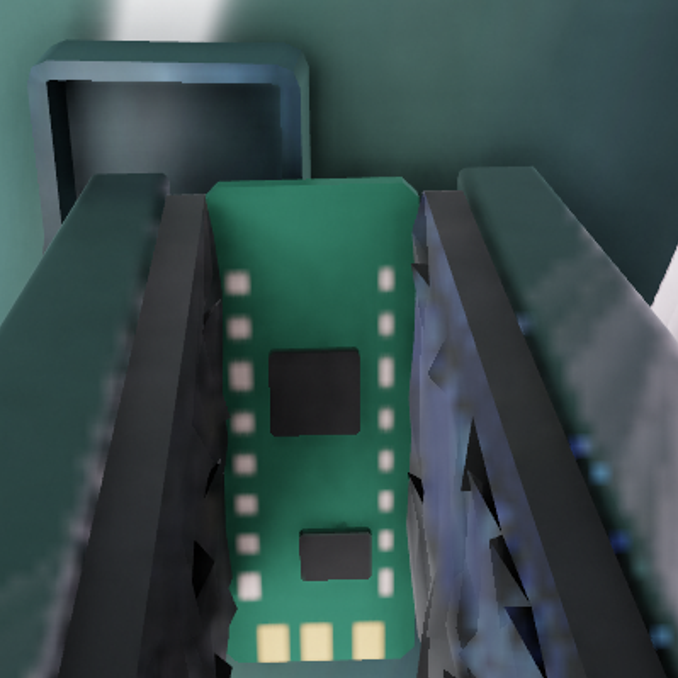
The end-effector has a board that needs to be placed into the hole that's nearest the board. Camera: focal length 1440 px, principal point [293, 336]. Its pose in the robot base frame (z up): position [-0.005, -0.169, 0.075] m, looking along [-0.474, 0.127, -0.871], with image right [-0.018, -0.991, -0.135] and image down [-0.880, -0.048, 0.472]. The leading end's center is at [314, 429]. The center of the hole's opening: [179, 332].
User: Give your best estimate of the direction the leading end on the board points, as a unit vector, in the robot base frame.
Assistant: [-0.11, 0.15, -0.98]
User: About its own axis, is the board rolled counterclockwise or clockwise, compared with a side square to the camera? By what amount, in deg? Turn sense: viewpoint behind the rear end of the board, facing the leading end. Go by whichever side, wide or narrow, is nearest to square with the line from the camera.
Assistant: Clockwise, 2.3°
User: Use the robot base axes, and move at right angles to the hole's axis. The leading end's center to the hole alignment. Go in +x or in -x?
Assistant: +x
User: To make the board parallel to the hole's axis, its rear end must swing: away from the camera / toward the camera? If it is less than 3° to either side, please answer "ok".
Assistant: Away
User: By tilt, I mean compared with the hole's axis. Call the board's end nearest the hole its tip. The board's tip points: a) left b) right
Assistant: a
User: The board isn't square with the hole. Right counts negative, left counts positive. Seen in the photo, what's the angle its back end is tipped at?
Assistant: -6.3°
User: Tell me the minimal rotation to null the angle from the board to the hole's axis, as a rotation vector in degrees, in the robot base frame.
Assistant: [-9, -6, 0]
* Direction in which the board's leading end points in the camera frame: [-0.01, -0.38, 0.93]
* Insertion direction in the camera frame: [0.13, -0.47, 0.87]
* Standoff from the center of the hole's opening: 6.8 mm
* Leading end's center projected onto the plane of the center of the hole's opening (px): [328, 369]
